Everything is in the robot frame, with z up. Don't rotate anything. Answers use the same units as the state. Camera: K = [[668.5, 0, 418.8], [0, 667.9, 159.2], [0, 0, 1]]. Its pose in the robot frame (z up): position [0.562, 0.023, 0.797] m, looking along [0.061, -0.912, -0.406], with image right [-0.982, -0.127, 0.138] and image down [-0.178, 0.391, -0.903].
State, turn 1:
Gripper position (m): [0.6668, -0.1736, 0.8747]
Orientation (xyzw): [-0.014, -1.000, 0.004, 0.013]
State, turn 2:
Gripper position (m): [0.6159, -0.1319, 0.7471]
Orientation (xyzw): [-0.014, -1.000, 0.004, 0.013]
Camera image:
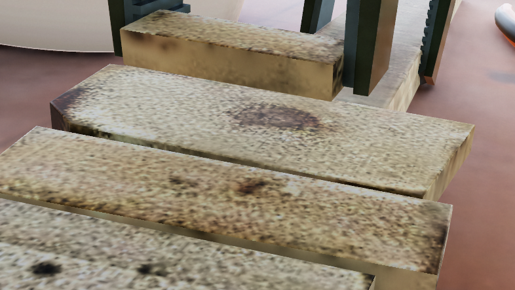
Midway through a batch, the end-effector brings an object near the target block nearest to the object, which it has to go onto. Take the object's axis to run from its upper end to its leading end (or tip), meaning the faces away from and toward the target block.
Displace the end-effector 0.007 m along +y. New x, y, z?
[0.6159, -0.1249, 0.7471]

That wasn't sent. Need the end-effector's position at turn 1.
[0.6668, -0.1736, 0.8747]

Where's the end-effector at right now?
[0.6159, -0.1319, 0.7471]
